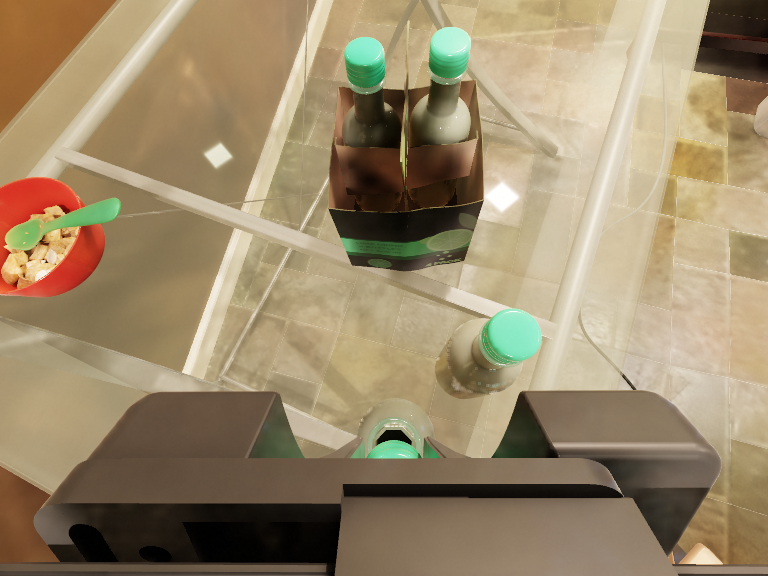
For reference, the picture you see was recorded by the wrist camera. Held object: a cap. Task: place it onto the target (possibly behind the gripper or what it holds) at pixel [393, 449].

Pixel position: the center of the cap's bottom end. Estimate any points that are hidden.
[394, 473]

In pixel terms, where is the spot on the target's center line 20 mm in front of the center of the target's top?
[392, 453]

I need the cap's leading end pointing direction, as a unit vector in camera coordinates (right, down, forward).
[0.01, 0.18, 0.98]

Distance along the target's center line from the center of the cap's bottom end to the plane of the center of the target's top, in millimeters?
Can't tell exactly when looking along the axis: roughly 2 to 21 mm. A look from the side would help.

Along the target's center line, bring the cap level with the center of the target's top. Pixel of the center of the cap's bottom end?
[394, 469]

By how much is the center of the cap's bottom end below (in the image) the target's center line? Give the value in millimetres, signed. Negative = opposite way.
8

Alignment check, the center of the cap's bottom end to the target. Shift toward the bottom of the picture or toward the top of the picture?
Up

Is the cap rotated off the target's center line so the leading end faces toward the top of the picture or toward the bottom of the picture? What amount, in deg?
Hard to tell from this view: probably between 15 degrees up and 29 degrees down. A closer look or another angle would help.
